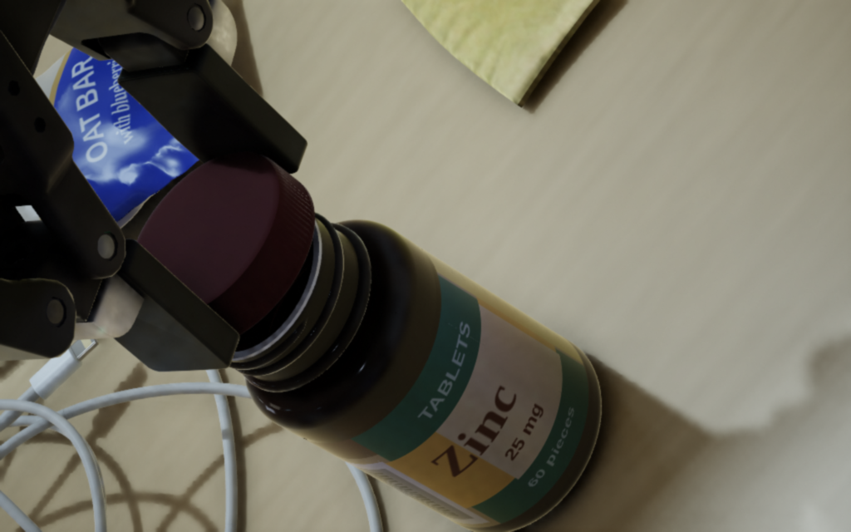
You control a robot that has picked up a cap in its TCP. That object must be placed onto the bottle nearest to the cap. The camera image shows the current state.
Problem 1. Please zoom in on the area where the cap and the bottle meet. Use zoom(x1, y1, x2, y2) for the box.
zoom(110, 140, 450, 480)
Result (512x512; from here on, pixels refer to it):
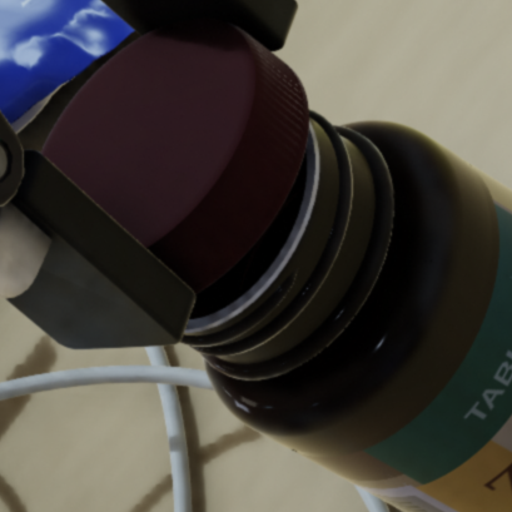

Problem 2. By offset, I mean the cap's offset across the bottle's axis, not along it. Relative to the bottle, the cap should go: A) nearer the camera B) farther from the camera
A

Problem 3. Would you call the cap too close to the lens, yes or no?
No

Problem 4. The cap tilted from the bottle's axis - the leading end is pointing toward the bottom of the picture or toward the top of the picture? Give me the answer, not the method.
down

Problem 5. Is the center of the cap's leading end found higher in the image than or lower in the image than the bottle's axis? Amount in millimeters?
higher, 1.1 mm

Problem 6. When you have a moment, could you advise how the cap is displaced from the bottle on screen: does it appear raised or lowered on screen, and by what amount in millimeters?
Raised, 1.1 mm

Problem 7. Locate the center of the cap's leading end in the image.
(190, 183)

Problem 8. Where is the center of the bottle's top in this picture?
(219, 210)

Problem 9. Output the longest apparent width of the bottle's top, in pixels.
262 px

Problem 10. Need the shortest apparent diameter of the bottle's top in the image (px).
159 px

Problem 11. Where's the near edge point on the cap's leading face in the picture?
(268, 228)

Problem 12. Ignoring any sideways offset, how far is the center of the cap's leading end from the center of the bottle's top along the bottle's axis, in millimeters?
4.3 mm

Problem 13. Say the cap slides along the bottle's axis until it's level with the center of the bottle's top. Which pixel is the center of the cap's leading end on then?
(212, 197)

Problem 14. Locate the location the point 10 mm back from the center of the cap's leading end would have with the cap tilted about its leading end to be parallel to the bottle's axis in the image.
(139, 153)
